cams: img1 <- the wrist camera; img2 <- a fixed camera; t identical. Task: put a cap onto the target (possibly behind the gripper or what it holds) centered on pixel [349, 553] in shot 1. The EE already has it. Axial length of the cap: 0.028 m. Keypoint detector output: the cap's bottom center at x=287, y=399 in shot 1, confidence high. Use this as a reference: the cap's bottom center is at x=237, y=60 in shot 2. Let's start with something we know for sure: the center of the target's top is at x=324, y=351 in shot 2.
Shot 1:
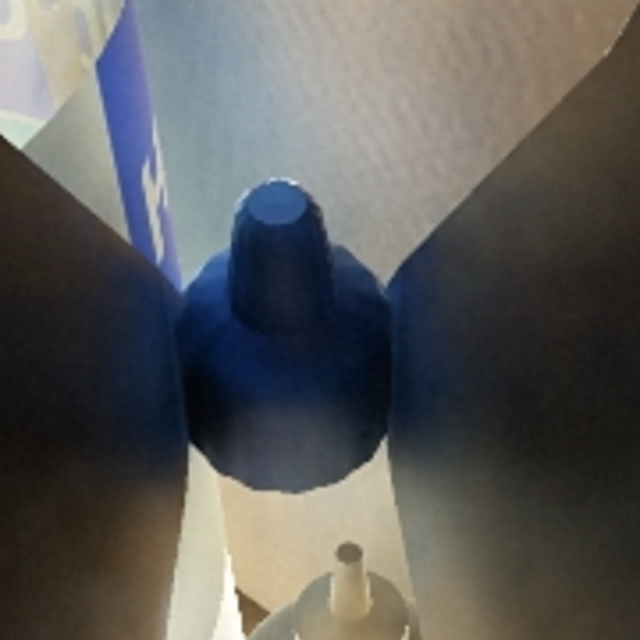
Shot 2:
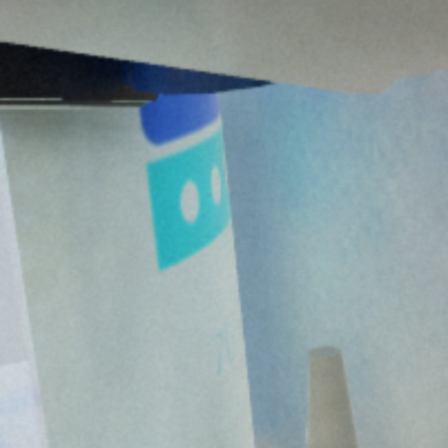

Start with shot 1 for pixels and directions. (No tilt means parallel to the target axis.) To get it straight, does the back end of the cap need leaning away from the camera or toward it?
Away from the camera
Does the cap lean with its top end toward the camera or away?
toward
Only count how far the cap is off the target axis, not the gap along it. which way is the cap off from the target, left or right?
left
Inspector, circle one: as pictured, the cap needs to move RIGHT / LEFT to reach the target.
Right
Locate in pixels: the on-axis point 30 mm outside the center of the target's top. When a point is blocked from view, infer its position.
x=343, y=370
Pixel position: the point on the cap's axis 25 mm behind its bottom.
x=278, y=227
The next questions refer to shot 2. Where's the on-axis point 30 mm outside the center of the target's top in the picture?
x=296, y=13
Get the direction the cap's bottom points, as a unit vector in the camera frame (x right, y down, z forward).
[0.19, 0.90, 0.38]
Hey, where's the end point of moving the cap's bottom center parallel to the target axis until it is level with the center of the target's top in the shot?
x=266, y=351
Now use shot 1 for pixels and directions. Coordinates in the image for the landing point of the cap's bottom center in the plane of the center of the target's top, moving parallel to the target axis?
x=301, y=557
